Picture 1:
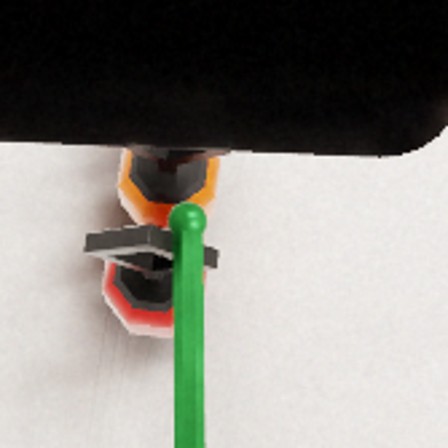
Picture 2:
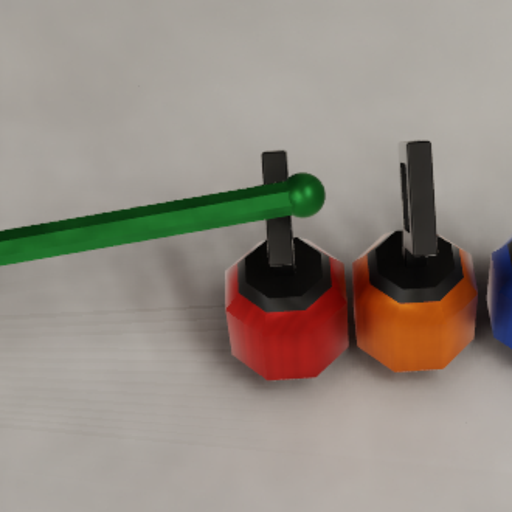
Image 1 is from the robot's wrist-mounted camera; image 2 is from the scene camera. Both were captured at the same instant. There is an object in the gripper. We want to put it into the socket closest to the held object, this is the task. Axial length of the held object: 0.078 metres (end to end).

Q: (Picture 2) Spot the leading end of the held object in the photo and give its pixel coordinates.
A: (325, 191)

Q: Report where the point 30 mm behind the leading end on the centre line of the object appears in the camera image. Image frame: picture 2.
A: (71, 235)

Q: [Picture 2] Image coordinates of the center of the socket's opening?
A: (405, 197)

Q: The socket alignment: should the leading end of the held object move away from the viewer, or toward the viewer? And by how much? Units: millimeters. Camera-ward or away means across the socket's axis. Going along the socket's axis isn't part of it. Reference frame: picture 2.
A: Away, 8.0 mm

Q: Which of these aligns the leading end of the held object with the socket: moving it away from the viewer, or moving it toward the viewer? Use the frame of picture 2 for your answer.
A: Away

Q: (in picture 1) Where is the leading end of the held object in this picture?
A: (187, 202)

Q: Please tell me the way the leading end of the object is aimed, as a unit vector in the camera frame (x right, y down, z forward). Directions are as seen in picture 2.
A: [0.98, -0.17, 0.07]

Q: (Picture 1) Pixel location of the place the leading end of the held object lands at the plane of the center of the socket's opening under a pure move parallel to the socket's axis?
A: (196, 133)

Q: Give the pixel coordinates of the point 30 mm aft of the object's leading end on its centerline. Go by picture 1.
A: (189, 424)

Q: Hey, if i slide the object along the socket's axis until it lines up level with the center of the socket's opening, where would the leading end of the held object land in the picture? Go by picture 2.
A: (410, 185)

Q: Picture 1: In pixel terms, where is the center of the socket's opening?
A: (166, 146)

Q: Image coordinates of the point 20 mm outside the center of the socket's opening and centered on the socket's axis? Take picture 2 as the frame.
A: (244, 208)

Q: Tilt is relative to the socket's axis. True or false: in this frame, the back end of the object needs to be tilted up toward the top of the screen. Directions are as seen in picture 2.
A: True

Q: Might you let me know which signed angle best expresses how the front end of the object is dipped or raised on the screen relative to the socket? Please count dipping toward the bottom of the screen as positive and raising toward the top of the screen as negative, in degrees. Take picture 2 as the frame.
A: -6°

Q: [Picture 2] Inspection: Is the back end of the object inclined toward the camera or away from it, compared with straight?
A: The back end is inclined 5° toward the camera.

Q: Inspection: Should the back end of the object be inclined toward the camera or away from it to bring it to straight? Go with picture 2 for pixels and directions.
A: The back end should be inclined 5° away from the camera.

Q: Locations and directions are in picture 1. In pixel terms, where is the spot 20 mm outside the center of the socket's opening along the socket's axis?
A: (147, 280)

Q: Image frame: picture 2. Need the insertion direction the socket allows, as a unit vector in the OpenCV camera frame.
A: [1.00, -0.07, -0.01]

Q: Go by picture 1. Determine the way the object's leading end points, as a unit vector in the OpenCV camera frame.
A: [-0.01, -0.95, 0.32]

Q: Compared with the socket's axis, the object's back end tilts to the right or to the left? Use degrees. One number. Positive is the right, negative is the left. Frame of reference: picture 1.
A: +8

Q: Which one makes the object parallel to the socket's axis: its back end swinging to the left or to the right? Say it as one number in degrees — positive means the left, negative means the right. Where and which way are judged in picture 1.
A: +8
